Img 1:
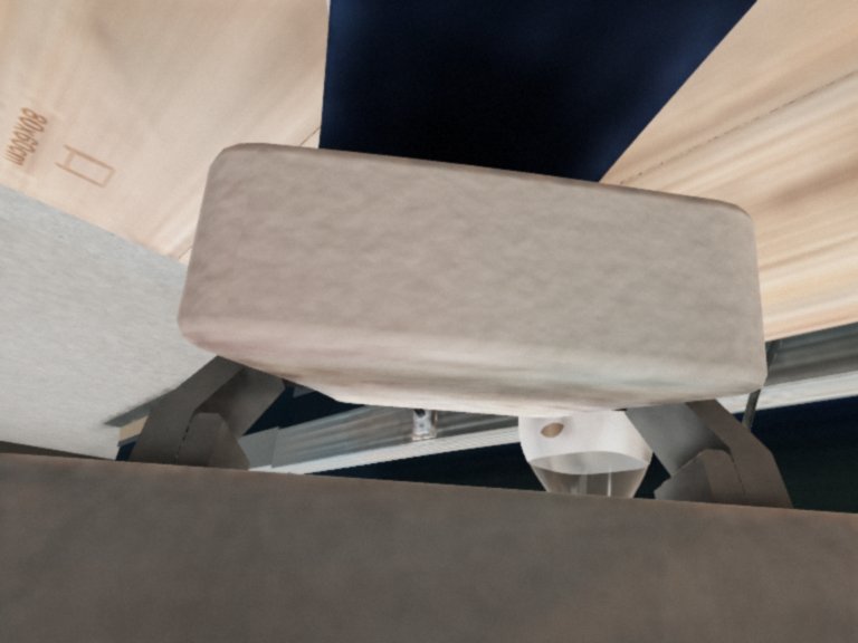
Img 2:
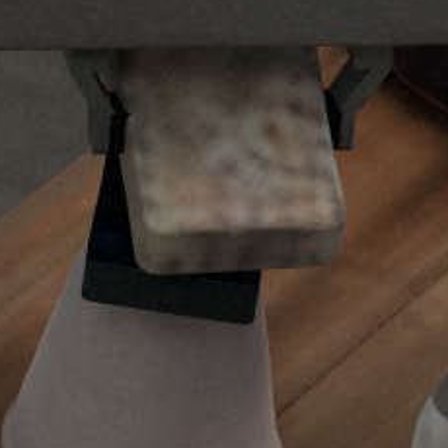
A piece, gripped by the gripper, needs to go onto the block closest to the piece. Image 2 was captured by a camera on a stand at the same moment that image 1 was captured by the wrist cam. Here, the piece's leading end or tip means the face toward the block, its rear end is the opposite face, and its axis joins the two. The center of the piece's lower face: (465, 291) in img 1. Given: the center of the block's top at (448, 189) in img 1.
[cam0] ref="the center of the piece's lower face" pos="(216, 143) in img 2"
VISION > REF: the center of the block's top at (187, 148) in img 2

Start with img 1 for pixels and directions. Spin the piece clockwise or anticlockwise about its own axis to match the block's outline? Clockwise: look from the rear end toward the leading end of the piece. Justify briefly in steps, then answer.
Across its leading end, its midline runs from (309, 280) to (622, 303)
Matched to the block, that would run from (305, 267) to (603, 312)
So it's rolled about 14° anticlockwise
Answer: clockwise
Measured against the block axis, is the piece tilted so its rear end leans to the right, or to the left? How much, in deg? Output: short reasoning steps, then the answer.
Leading end at (465, 291)
20 mm back along its center line: (460, 375)
If it were straight, that would be at (464, 369)
The difference has a component of 3.0 px to the left
At about 4.46 px/mm, that's 3.0 / 4.46 = 0.7 mm
Its rear end leans asin(0.7 / 20) = 2° that way, so its leading end points to the right
Answer: 2 degrees left
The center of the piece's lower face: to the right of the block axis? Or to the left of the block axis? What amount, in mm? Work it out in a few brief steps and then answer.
Leading end at (465, 291), block at (448, 189)
Gap along the axis ≈ 15.9 mm
Pushed straight on, it lands at (466, 238)
Its miss has a component of 19.6 px to the right
Scale that way ≈ 4.2 px/mm
Offset = 19.6 / 4.2 = 4.7 mm
Answer: 4.7 mm right
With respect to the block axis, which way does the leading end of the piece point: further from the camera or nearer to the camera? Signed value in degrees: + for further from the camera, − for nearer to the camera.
-14
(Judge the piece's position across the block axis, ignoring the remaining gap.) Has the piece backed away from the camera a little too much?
Yes
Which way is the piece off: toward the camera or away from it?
Away from the camera, 17.4 mm.
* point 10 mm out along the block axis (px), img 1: (446, 225)
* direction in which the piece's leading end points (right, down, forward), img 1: [0.08, -0.97, 0.23]
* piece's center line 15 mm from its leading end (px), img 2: (222, 117)
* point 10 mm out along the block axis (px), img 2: (191, 126)
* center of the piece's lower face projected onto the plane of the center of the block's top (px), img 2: (211, 177)
